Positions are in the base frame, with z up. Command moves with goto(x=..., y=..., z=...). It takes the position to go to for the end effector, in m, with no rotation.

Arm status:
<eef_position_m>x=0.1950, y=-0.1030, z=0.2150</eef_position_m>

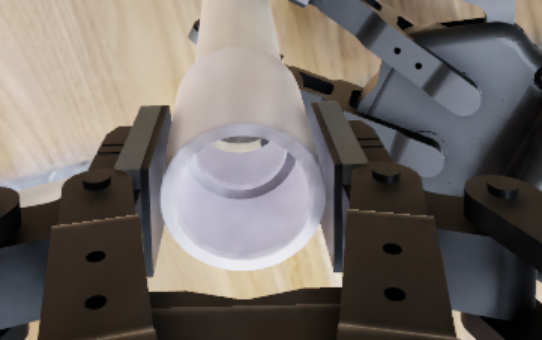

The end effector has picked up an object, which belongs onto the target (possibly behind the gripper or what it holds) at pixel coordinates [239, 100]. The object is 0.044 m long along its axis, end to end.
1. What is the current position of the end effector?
x=0.1950, y=-0.1030, z=0.2150
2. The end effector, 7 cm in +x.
goto(x=0.2650, y=-0.1030, z=0.2150)
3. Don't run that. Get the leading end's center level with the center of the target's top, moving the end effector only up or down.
goto(x=0.1950, y=-0.1030, z=0.2127)
